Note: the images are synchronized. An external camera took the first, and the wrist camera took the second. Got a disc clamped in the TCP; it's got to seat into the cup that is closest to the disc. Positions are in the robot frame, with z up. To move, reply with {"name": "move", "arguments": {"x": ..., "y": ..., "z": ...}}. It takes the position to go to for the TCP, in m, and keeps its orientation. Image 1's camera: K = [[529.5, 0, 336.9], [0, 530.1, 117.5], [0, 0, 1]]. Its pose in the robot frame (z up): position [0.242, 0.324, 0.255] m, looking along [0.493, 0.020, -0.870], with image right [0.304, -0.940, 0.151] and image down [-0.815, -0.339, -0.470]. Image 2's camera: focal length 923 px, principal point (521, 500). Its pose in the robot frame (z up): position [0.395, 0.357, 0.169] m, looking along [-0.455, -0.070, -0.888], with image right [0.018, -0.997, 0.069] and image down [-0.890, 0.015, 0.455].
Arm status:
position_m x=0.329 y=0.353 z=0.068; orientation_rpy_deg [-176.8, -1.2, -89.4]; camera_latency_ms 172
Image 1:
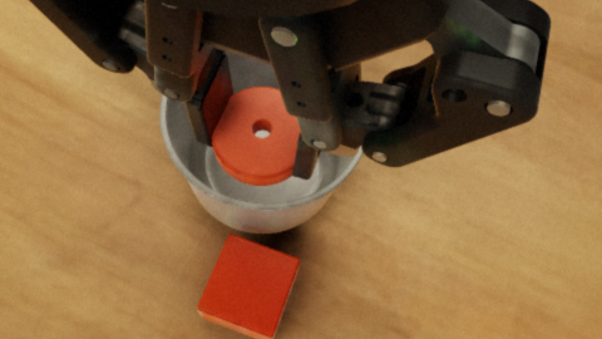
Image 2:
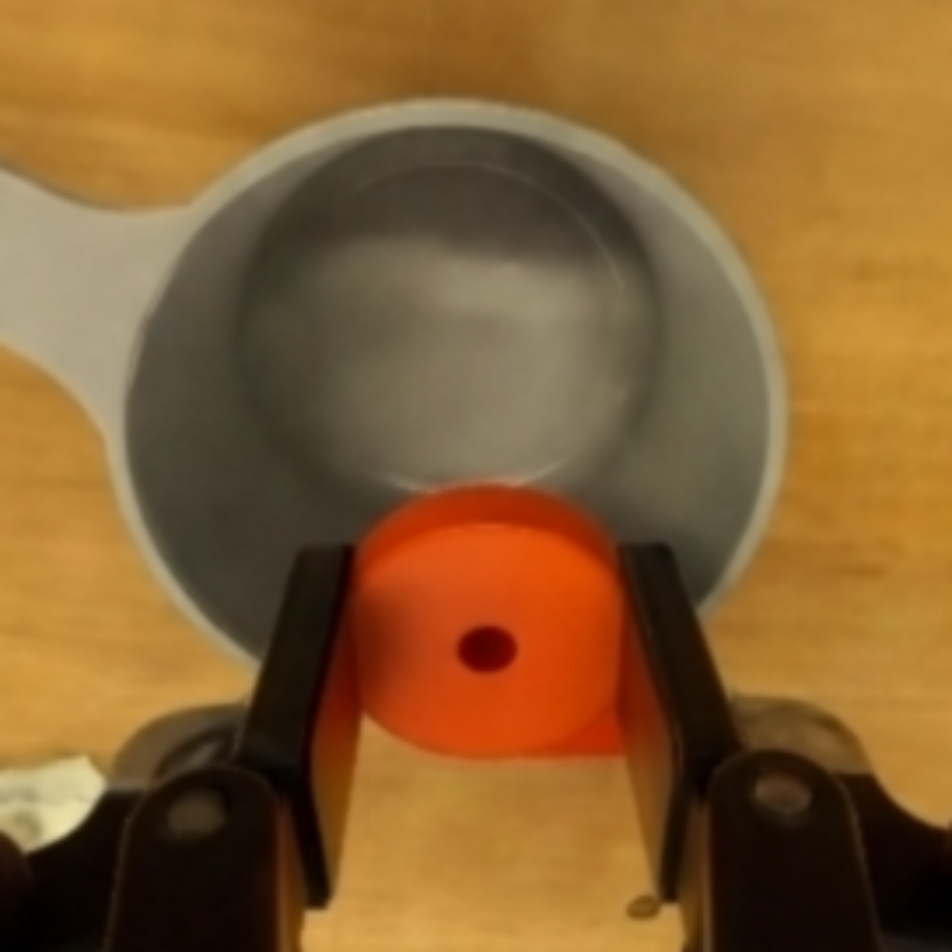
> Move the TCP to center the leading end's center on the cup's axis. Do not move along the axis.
{"name": "move", "arguments": {"x": 0.346, "y": 0.357, "z": 0.068}}
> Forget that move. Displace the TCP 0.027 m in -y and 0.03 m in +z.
{"name": "move", "arguments": {"x": 0.329, "y": 0.326, "z": 0.098}}
